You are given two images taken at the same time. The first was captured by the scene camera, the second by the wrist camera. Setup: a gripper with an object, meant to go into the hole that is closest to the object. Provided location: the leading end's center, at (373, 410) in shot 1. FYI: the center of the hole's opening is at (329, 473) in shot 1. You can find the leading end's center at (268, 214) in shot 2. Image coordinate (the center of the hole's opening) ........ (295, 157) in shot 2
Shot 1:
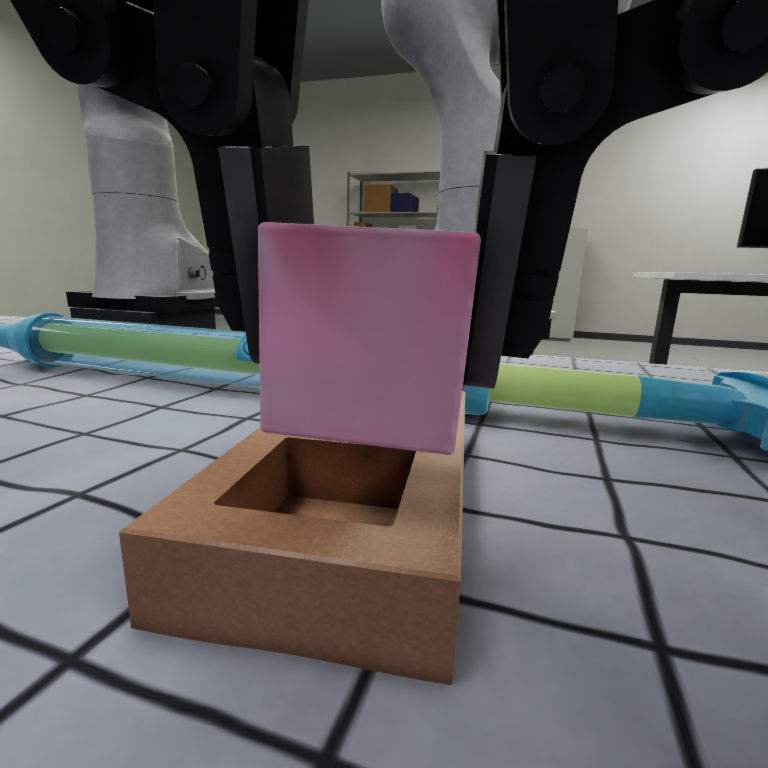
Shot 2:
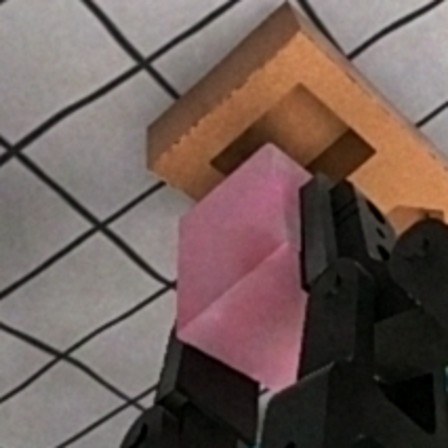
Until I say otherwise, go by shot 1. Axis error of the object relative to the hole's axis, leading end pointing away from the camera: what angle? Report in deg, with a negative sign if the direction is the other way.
+2

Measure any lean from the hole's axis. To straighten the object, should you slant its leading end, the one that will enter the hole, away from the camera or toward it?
toward
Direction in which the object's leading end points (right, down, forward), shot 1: [-0.06, 0.96, 0.28]
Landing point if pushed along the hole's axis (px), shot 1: (371, 487)
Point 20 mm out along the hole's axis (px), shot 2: (311, 204)
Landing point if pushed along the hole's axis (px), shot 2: (258, 172)

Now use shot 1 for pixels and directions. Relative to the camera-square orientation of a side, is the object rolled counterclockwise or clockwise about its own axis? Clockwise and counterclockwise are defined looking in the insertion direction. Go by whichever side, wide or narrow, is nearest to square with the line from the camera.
Clockwise
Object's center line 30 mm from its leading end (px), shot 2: (285, 309)
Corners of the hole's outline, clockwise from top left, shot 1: (211, 504), (286, 436), (416, 449), (393, 527)

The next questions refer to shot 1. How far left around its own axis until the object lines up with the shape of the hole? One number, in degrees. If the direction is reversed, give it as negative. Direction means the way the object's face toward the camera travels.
+1
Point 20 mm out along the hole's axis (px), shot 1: (329, 387)

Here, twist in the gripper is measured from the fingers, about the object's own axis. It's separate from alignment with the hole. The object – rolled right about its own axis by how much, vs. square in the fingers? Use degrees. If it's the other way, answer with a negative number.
0
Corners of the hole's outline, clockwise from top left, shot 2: (206, 163), (299, 81), (378, 151), (292, 224)

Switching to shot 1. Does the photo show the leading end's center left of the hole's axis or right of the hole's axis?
Right

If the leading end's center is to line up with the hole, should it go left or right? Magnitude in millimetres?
Left, 9.3 mm
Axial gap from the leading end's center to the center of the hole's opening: 17.1 mm

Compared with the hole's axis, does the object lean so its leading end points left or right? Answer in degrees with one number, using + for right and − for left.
-1

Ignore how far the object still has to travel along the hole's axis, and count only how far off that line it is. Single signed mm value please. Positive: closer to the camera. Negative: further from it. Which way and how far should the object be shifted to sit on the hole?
-7.1

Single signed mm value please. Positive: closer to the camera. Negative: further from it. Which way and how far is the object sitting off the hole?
7.1
